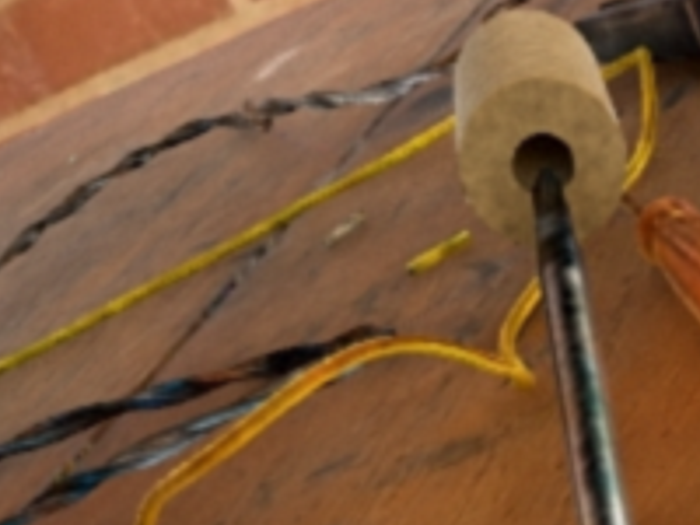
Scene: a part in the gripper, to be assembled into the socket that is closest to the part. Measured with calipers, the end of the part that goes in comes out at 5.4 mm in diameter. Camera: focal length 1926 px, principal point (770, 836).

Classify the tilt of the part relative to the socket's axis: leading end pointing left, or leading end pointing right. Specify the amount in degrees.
Left, 2°

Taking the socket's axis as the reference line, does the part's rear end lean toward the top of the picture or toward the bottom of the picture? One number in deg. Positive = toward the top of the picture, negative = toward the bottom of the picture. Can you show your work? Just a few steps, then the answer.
Leading end at (545, 170)
50 mm back along its center line: (602, 490)
If it were straight, that would be at (574, 310)
The difference has a component of 195.6 px toward the bottom of the picture
At about 10.34 px/mm, that's 195.6 / 10.34 = 18.9 mm
Its rear end leans asin(18.9 / 50) = 22° that way, so its leading end points toward the top of the picture
=> -22
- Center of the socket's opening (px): (543, 165)
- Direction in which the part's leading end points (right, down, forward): [-0.17, -0.81, 0.56]

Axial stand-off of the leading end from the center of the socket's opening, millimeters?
Can't tell exactly when looking along the axis: probably 0 to 15 mm. A look from the side would settle it.
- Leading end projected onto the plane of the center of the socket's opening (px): (545, 167)
